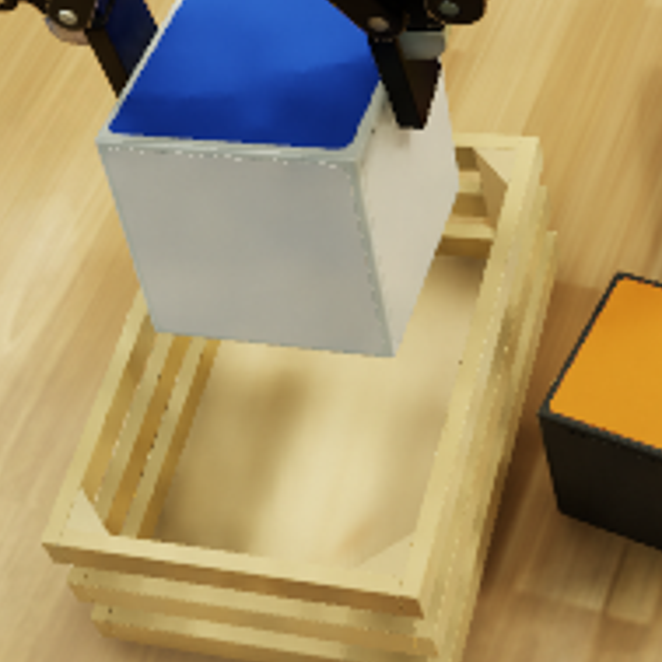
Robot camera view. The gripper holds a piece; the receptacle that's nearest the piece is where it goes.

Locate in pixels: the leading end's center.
(310, 260)
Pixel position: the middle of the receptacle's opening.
(299, 331)
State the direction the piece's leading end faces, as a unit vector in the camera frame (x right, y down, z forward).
[0.19, 0.71, 0.68]
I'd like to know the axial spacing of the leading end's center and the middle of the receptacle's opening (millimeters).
19 mm
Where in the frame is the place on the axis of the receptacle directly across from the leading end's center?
(284, 291)
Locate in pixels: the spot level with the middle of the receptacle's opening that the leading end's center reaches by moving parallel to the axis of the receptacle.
(324, 300)
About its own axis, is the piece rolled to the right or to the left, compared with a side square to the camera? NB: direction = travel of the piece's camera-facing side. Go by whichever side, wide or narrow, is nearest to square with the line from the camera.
left
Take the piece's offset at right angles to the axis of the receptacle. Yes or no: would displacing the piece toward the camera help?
Yes
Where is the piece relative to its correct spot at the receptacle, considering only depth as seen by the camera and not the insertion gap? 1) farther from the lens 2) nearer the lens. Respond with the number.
1
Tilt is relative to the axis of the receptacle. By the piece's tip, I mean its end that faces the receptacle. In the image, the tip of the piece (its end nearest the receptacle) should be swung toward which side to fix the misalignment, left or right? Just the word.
right
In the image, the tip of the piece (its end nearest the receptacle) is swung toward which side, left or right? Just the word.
left
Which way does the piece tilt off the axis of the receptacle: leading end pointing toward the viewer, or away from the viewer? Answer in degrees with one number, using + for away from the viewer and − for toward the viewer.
-7.7
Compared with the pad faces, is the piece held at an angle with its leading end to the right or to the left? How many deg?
left, 0.3°
